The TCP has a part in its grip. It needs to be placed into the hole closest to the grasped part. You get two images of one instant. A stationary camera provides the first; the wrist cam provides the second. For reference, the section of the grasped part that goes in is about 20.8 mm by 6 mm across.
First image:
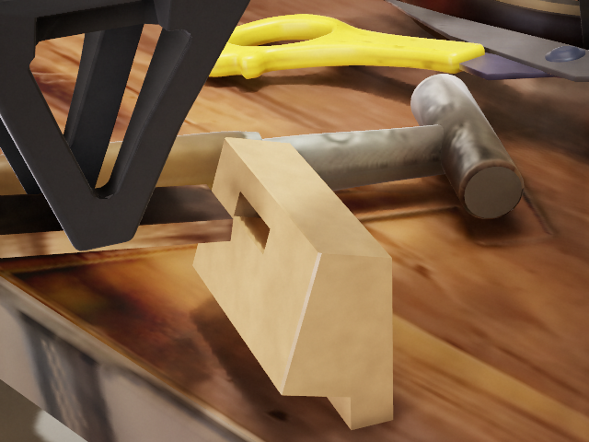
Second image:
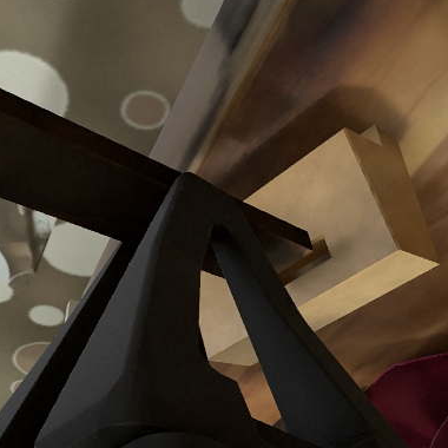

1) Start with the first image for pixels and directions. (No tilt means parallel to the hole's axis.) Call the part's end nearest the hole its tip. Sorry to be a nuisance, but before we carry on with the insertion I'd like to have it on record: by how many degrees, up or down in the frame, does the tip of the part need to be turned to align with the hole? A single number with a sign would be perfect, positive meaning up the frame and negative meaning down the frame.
-7.3°
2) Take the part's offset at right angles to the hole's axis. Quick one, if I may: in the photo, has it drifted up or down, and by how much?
Up, 2 mm
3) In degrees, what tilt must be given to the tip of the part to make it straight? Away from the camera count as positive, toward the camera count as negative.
+2.0°
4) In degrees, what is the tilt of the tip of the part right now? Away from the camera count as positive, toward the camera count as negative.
-2.0°
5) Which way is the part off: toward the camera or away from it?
Away from the camera, 1 mm.
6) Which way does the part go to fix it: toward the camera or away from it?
Toward the camera, 1 mm.
